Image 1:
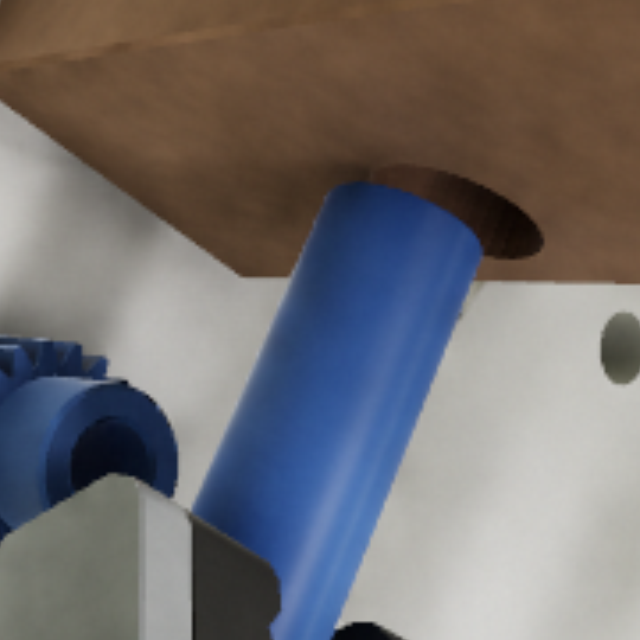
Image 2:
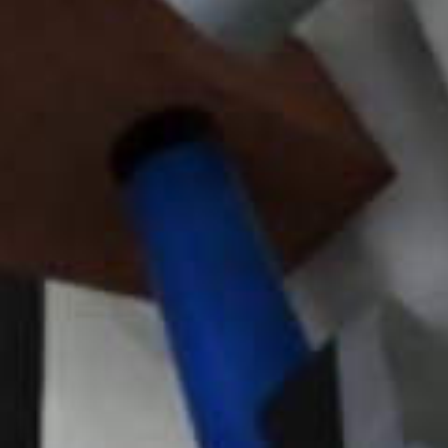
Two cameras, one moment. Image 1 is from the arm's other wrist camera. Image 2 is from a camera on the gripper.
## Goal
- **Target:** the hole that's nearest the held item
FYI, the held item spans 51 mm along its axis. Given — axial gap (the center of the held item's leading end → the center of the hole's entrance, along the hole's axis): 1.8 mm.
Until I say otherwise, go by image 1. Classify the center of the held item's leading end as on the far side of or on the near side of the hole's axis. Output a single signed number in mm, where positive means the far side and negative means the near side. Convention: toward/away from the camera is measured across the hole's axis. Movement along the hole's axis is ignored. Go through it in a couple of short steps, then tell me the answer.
Image 1: leading end at [406, 219], hole at [455, 213]
Image 2: leading end at [178, 178], hole at [168, 151]
Let g be the gap along the axis, d the offset away from image 1's camera, and s the offset to the right in image 1
s ≈ -3.7 mm
In image 1 it looks 2.1 mm out along the axis: 0.93 g + 0.37 d = 2.1
In image 2 it looks 0.1 mm across the axis (right is positive): 0.96 d + 0.28 s = 0.1
Solving: g = 1.8 mm, d = 1.2 mm
Final answer: +1.2

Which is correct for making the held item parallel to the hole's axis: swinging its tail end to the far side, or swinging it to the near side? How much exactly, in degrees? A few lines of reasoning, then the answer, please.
Leading end at [406, 219]
30 mm back along its center line: [275, 536]
If it were straight, that would be at [273, 536]
The difference has a component of 1.0 px to the near side
At about 2.14 px/mm, that's 1.0 / 2.14 = 0.5 mm
Its tail end leans asin(0.5 / 30) = 1° that way, so its leading end points to the far side
Final answer: far side, 1 deg
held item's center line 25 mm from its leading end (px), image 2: [243, 355]
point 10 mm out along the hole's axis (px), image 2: [191, 210]
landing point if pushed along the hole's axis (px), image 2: [175, 167]
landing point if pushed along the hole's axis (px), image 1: [413, 201]
